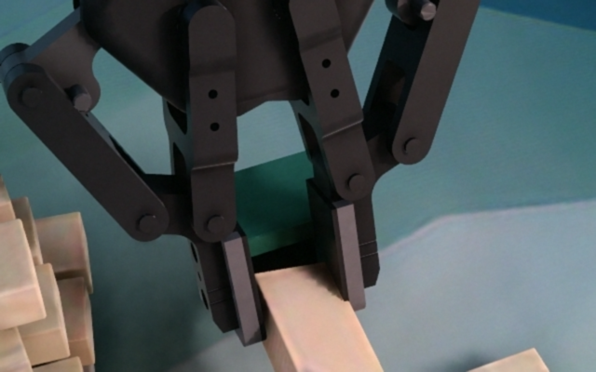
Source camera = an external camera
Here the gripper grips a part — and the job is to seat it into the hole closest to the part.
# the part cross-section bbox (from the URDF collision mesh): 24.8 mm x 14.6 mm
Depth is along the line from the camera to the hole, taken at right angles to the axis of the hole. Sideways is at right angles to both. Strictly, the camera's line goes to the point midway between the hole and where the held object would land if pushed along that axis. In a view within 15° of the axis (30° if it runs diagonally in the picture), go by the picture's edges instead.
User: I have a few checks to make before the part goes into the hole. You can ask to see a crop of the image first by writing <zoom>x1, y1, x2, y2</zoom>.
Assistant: <zoom>180, 172, 380, 372</zoom>
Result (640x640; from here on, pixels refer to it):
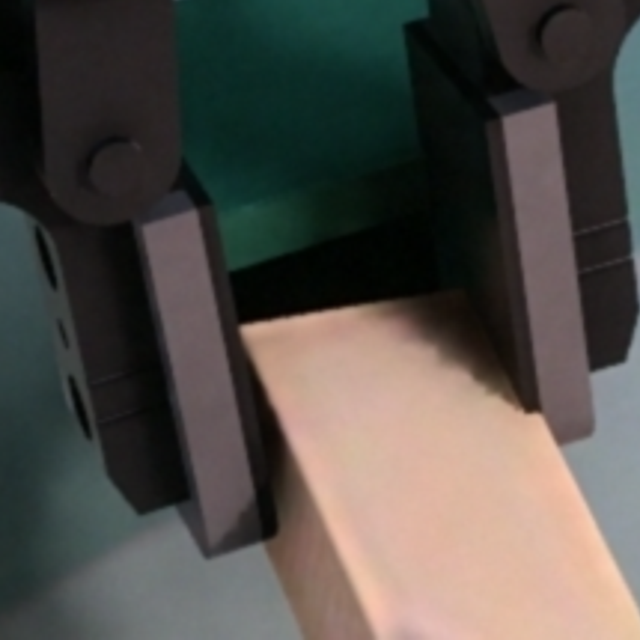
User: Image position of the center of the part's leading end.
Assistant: (342, 351)
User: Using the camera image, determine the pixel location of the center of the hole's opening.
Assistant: (355, 297)
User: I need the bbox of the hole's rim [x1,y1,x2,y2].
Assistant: [217, 194, 487, 399]
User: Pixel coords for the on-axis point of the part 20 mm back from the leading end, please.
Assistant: (419, 518)
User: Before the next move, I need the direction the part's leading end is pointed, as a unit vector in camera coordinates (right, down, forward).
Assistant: [-0.36, -0.71, 0.61]
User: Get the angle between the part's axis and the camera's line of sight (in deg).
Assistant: 56
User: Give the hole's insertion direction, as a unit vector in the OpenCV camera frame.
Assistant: [-0.35, -0.53, 0.78]
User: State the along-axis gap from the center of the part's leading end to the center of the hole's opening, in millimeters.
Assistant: 6
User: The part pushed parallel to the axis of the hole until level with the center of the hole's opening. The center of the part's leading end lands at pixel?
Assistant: (320, 312)
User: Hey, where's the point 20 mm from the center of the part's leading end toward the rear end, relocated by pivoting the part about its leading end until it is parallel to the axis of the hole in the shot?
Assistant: (418, 481)
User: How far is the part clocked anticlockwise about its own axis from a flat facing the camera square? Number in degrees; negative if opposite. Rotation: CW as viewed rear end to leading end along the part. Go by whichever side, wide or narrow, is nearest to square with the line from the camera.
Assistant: -26
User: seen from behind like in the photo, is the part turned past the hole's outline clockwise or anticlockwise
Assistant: clockwise
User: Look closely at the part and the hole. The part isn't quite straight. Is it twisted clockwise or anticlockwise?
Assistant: clockwise
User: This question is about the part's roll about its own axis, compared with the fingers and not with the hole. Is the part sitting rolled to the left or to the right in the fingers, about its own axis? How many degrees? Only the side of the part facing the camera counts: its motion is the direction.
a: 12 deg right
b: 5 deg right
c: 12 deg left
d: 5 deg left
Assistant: a
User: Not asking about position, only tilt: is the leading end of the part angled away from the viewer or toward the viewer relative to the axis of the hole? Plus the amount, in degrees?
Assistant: 14 deg toward
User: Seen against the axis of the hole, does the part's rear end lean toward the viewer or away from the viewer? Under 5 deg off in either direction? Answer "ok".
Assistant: away
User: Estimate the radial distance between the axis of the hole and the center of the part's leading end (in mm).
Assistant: 4
